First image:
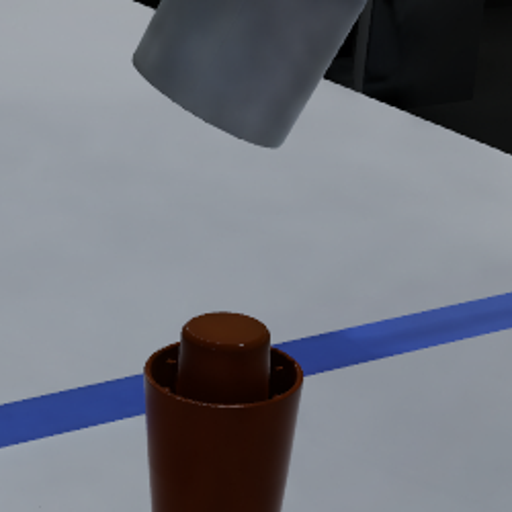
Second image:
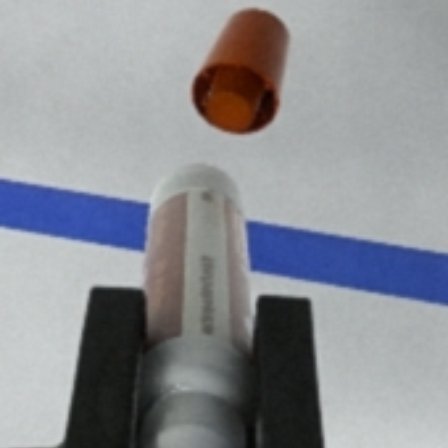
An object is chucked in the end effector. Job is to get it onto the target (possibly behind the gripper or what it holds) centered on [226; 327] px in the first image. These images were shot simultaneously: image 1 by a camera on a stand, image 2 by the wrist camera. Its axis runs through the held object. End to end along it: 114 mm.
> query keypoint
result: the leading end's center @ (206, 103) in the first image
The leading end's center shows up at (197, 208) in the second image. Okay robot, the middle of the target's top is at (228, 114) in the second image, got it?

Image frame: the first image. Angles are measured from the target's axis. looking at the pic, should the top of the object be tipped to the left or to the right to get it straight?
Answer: left
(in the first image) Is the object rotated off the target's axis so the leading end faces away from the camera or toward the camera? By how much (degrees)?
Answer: 3° toward
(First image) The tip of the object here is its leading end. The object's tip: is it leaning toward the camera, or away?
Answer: toward
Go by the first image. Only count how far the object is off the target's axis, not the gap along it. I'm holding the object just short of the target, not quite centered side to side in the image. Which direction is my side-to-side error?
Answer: Leftward.
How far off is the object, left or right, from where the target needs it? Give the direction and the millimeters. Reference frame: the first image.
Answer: 3.2 mm left
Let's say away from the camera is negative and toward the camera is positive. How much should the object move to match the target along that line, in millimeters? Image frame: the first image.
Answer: -1.5 mm
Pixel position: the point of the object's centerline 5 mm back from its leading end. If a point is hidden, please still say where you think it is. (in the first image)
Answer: (231, 58)
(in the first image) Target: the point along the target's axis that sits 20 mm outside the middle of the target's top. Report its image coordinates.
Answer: (235, 150)
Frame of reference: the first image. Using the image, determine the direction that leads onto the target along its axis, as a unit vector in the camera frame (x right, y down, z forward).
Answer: [-0.02, 0.86, 0.51]
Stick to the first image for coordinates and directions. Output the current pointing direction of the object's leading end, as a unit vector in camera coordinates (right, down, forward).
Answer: [-0.48, 0.77, 0.43]
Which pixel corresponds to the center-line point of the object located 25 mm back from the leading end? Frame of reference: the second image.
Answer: (196, 252)
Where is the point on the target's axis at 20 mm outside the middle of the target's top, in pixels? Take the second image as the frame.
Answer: (206, 176)
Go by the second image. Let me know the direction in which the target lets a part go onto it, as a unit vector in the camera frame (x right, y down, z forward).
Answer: [0.25, -0.63, 0.74]
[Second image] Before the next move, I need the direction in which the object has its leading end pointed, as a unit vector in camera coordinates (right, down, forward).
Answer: [0.03, -0.28, 0.96]
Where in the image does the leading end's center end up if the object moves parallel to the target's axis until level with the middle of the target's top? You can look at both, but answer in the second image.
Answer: (226, 127)
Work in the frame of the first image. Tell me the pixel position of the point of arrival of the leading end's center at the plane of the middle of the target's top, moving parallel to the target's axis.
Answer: (197, 331)
